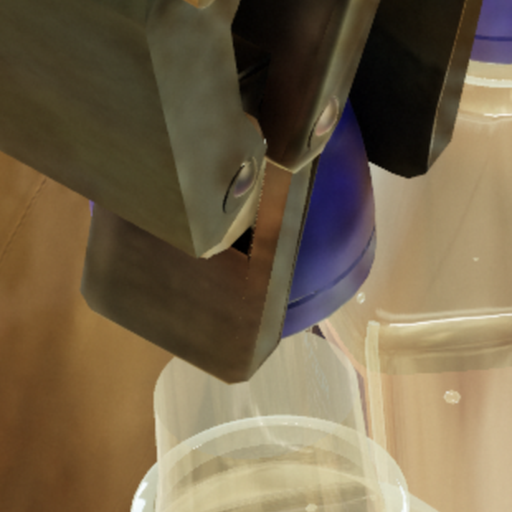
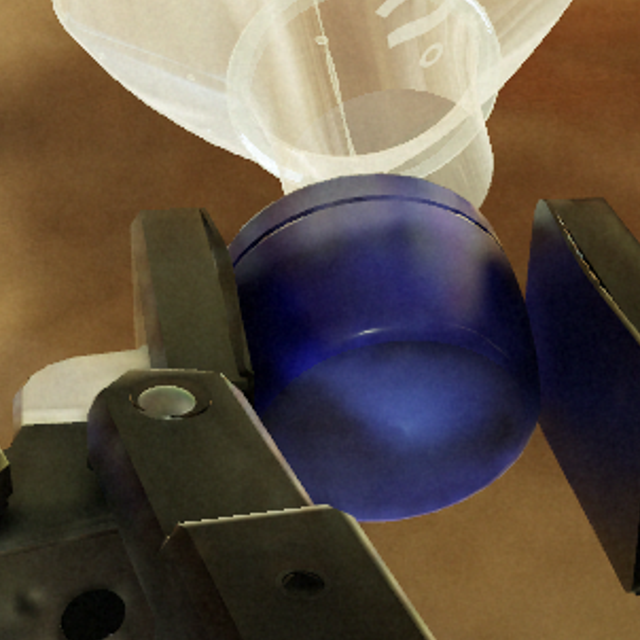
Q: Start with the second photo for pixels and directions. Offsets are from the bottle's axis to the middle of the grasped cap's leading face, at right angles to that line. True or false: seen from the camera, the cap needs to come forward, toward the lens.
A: True

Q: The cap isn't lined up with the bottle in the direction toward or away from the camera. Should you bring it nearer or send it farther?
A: Nearer

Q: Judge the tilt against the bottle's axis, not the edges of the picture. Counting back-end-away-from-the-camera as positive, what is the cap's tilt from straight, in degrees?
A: 4 degrees

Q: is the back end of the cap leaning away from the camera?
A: yes

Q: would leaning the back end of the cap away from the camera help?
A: no

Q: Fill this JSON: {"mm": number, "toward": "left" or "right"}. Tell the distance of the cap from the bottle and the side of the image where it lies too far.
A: {"mm": 5.9, "toward": "left"}
